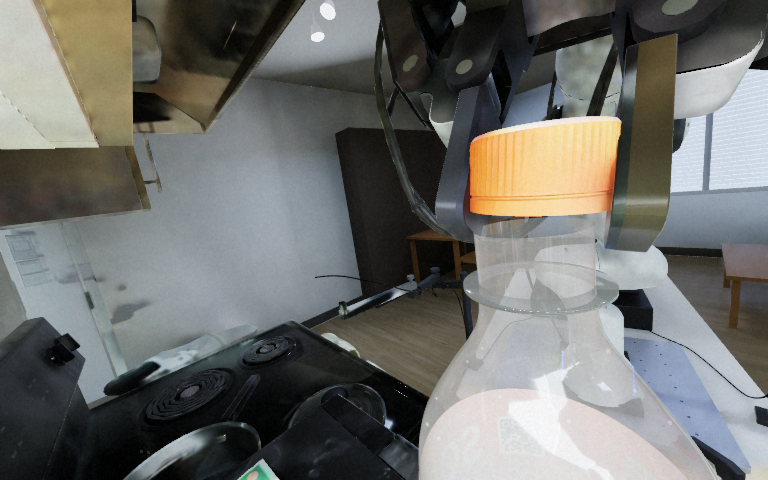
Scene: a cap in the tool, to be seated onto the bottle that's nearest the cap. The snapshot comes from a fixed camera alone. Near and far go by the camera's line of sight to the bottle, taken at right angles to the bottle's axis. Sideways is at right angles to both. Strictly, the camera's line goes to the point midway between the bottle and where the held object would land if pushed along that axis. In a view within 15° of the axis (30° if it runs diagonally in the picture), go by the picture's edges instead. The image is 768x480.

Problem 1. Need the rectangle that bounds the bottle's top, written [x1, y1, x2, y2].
[463, 259, 618, 308]
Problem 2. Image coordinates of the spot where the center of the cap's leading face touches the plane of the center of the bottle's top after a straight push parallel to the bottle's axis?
(539, 278)
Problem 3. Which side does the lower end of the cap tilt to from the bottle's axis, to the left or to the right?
Left
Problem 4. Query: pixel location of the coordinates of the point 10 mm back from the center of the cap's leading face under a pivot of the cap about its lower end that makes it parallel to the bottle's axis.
(533, 163)
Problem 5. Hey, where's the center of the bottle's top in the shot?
(531, 278)
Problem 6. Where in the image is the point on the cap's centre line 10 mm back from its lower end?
(537, 163)
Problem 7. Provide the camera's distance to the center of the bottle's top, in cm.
7.8 cm
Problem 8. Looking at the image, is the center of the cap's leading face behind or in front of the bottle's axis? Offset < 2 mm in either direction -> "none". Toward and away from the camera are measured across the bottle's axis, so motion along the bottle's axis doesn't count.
none
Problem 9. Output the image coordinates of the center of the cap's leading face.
(535, 207)
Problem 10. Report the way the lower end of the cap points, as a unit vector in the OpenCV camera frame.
[0.08, 0.98, 0.20]
